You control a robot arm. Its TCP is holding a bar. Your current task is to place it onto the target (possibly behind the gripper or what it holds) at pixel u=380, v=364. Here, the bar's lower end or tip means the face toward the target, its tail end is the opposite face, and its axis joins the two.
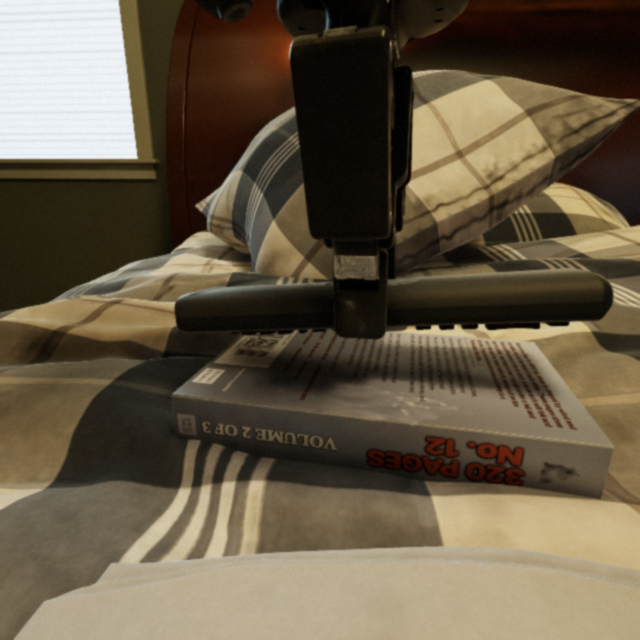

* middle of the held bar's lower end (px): (384, 326)
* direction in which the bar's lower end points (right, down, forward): [0.07, 0.98, 0.17]
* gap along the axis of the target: 21.3 mm
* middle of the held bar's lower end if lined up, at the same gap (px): (382, 324)
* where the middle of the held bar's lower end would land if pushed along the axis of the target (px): (382, 366)
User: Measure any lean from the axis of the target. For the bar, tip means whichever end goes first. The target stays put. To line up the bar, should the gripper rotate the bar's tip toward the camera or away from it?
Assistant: Rotate the tip 7° away from the camera.
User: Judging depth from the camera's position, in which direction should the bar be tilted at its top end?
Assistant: Toward the camera's position
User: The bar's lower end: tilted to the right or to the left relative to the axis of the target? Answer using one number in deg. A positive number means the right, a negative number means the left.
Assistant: 6
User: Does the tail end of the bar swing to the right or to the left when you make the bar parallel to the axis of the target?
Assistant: right
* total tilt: 9°
